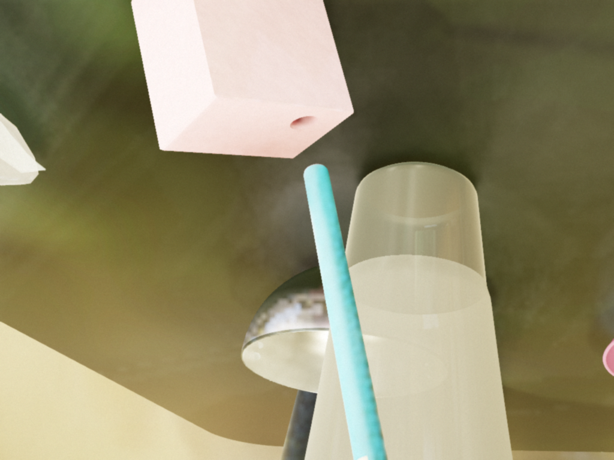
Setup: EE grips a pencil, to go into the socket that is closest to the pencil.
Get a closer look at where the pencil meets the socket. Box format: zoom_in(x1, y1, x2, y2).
zoom_in(210, 80, 390, 260)
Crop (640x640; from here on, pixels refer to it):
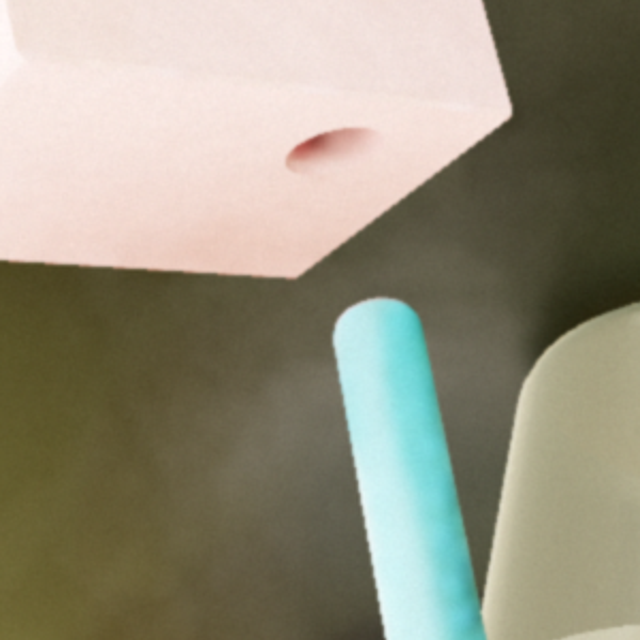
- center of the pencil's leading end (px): x=375, y=324
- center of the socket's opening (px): x=335, y=151
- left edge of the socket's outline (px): x=285, y=164
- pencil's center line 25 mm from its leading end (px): x=420, y=558
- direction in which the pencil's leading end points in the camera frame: [-0.13, -0.76, 0.64]
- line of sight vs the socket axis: 66°
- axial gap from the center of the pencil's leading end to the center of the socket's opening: 17.1 mm
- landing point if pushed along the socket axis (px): x=327, y=136
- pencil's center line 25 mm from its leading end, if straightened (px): x=450, y=613

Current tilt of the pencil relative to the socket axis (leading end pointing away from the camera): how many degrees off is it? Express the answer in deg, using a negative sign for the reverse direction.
24

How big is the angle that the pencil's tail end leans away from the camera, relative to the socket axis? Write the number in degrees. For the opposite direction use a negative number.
-24

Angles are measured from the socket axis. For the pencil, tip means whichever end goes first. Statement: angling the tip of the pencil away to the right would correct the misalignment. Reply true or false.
false

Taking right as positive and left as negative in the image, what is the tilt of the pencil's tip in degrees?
3°

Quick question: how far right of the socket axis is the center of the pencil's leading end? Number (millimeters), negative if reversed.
-0.3

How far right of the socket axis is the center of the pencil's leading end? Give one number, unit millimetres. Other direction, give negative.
-0.3

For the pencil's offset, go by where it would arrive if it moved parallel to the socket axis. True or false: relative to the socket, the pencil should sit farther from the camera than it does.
True

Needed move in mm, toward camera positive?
-3.3 mm
